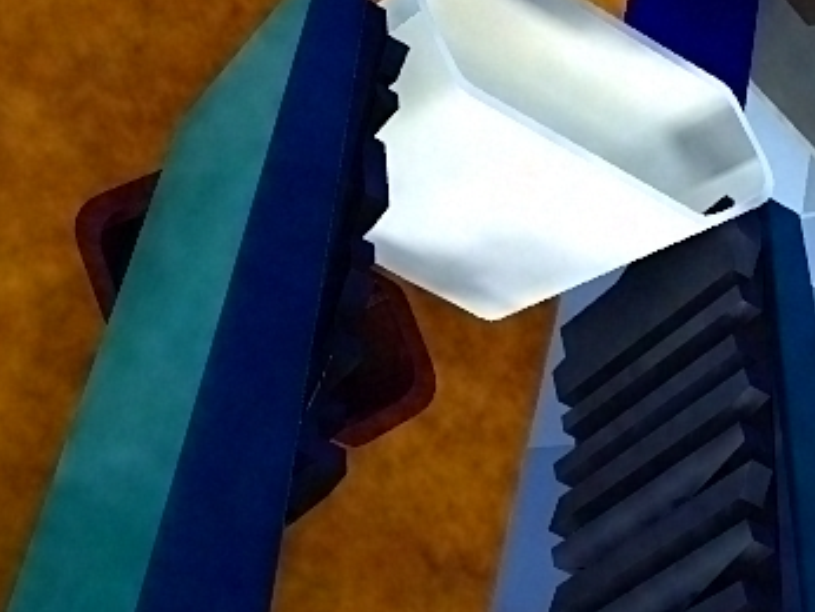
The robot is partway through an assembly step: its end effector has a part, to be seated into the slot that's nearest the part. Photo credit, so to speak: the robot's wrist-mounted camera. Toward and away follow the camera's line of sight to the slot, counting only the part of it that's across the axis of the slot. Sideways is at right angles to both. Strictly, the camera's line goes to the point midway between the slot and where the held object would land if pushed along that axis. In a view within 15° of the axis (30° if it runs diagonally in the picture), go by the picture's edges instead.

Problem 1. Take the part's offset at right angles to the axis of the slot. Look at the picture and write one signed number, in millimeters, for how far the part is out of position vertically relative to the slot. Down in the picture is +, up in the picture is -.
-2 mm
